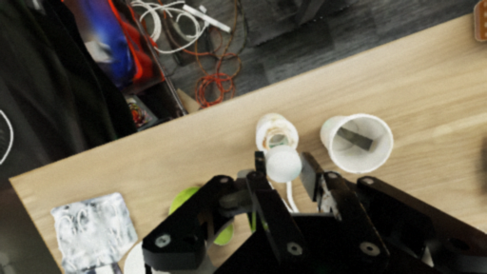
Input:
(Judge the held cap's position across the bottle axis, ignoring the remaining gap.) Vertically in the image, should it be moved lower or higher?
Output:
Higher
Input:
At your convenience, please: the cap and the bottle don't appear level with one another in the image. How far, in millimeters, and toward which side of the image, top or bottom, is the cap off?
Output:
Toward the bottom, 5.9 mm
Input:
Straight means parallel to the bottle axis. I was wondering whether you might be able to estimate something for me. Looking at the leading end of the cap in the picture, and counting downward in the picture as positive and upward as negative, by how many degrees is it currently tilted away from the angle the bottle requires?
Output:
-11°
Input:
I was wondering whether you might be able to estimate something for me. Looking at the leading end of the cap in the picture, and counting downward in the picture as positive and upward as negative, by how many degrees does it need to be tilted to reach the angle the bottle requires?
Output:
+11°
